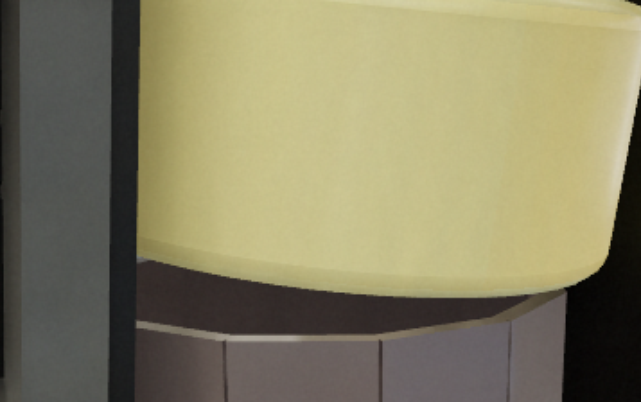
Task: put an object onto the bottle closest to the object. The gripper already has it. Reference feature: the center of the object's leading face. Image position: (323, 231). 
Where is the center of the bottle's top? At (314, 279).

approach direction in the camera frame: [0.03, 0.96, 0.27]
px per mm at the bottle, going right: 14.2
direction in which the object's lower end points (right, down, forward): [-0.09, 0.95, 0.30]
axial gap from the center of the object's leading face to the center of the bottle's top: 2.7 mm
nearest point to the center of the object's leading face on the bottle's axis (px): (314, 242)
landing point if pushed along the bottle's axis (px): (323, 267)
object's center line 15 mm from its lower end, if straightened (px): (321, 19)
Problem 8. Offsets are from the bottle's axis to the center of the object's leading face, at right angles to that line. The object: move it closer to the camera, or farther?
Closer
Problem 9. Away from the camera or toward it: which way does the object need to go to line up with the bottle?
toward
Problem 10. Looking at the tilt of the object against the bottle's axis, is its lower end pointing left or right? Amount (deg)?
left, 7.2°
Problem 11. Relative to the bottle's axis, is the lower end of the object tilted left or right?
left
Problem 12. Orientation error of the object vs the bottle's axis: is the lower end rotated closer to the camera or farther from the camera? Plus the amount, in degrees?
farther, 1.2°
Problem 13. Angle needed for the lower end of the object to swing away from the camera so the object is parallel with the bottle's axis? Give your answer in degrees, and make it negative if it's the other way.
-1.2
